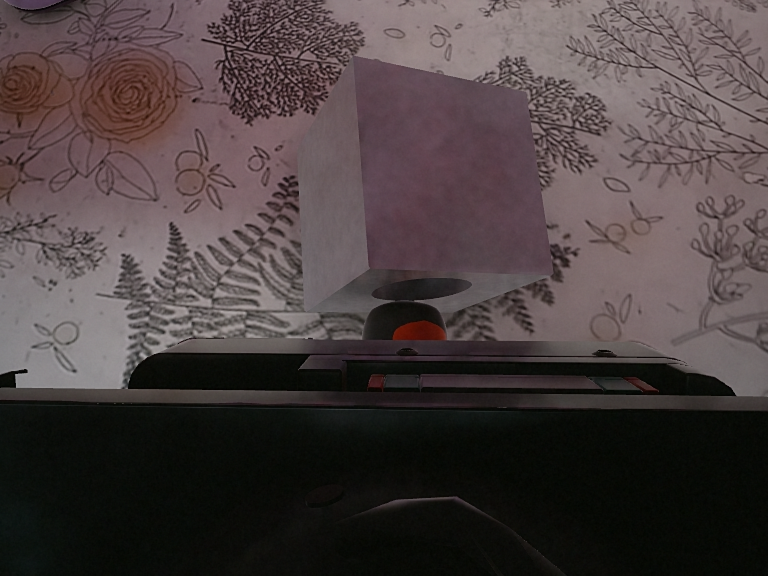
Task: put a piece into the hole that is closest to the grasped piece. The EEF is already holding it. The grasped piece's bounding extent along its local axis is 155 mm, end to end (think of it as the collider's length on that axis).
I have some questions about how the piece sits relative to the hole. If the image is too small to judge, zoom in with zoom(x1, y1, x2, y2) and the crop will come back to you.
zoom(290, 160, 510, 380)
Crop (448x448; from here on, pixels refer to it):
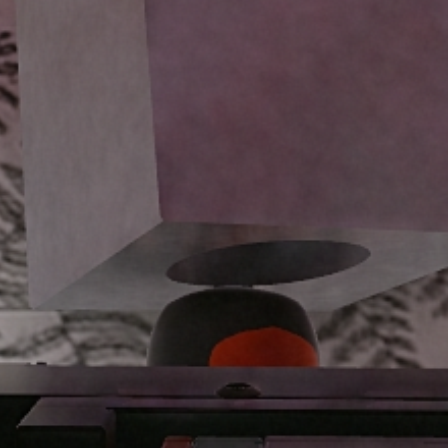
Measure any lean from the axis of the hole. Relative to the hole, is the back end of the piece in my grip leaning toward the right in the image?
No
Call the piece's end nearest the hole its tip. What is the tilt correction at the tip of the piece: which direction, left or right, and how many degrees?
Left, 4°
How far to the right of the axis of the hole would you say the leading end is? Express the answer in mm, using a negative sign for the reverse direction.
-5
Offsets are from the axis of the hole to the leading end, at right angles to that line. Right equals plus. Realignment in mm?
5 mm
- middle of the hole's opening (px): (267, 265)
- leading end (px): (231, 290)
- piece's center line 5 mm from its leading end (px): (232, 328)
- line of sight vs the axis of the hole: 78°
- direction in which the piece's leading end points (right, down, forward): [0.00, -0.97, 0.25]
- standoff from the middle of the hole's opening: 2 mm
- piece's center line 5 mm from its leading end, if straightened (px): (235, 328)
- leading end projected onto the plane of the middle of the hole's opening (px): (230, 272)
